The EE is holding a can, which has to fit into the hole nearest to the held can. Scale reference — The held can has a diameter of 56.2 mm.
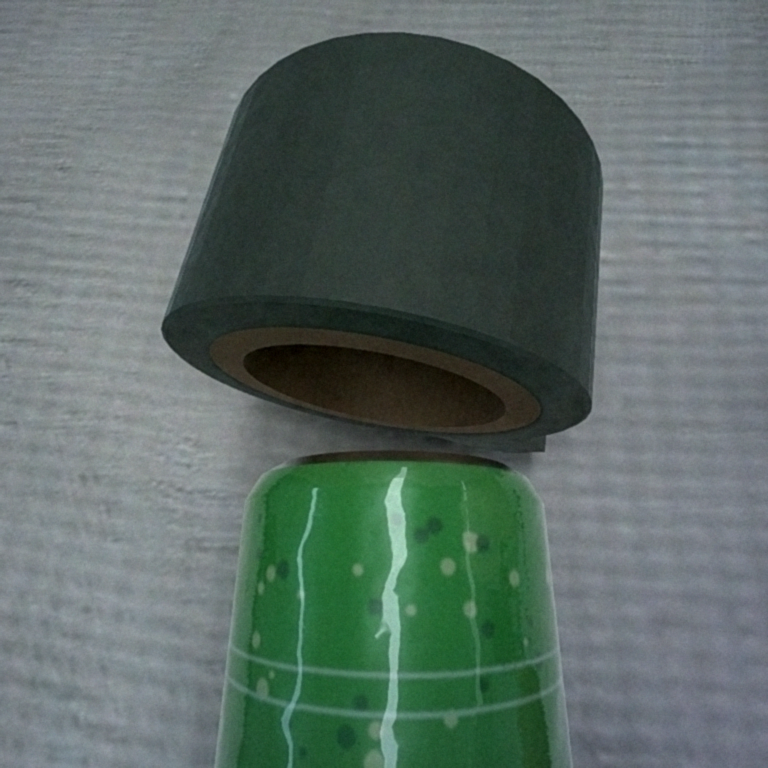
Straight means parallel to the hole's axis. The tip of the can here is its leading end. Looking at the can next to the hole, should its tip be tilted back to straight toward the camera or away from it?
Its tip should be tilted back toward the camera.

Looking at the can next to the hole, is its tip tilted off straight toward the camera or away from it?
Its tip is tilted off away from the camera.

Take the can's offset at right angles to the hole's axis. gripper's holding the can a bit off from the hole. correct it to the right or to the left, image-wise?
to the left

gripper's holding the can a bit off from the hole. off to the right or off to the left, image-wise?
to the right

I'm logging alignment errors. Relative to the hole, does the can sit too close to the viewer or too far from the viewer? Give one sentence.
It sits too close to the viewer.

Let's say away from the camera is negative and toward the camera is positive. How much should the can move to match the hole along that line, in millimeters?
-9.5 mm

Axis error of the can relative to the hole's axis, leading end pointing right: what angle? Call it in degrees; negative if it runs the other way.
-9

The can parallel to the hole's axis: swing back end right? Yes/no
no
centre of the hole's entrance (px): (373, 395)
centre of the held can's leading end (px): (393, 472)
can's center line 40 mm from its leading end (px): (392, 707)
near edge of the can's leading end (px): (402, 447)
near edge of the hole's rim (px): (375, 351)
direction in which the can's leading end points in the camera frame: [0.01, -0.94, 0.34]

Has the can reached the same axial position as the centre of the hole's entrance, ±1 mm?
no
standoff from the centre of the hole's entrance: 17.4 mm
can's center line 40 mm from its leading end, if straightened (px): (355, 697)
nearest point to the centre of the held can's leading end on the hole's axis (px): (359, 469)
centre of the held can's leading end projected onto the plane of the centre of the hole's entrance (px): (407, 390)
